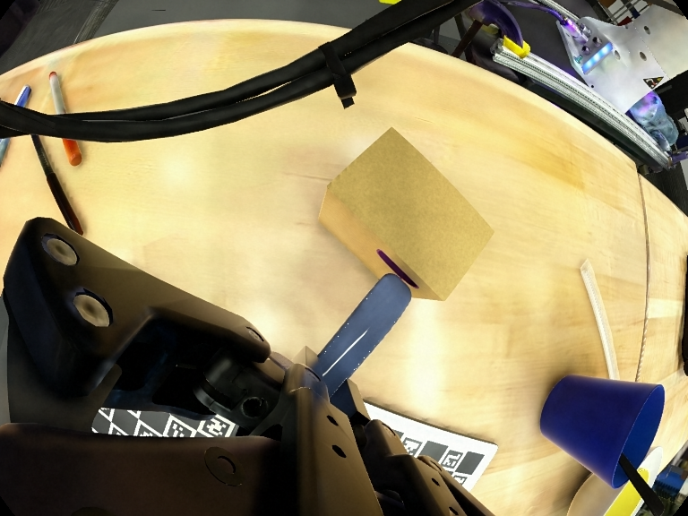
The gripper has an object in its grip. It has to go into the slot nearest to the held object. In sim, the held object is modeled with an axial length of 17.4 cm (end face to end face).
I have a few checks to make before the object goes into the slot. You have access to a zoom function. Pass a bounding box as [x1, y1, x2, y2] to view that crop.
[260, 220, 460, 420]
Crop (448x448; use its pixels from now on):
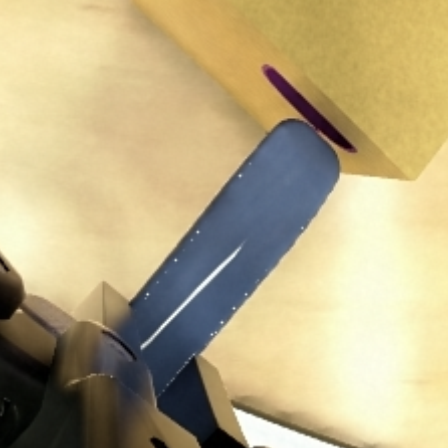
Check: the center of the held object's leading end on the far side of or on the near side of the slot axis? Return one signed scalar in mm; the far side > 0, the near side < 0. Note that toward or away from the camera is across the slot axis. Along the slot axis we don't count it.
-0.5
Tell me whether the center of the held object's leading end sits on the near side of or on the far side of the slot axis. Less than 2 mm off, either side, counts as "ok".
ok
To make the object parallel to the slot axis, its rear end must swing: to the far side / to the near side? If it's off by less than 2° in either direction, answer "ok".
far side
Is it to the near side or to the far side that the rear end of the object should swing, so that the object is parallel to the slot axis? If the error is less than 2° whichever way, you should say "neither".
far side
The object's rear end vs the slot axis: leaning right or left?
right
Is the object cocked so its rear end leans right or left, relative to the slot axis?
right
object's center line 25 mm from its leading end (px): (245,229)
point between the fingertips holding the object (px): (122,367)
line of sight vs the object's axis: 67°
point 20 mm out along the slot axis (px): (242,182)
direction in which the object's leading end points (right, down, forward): [0.63, -0.70, 0.33]
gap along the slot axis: 2.3 mm
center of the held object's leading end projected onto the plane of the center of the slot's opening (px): (326,127)
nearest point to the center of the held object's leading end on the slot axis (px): (299,118)
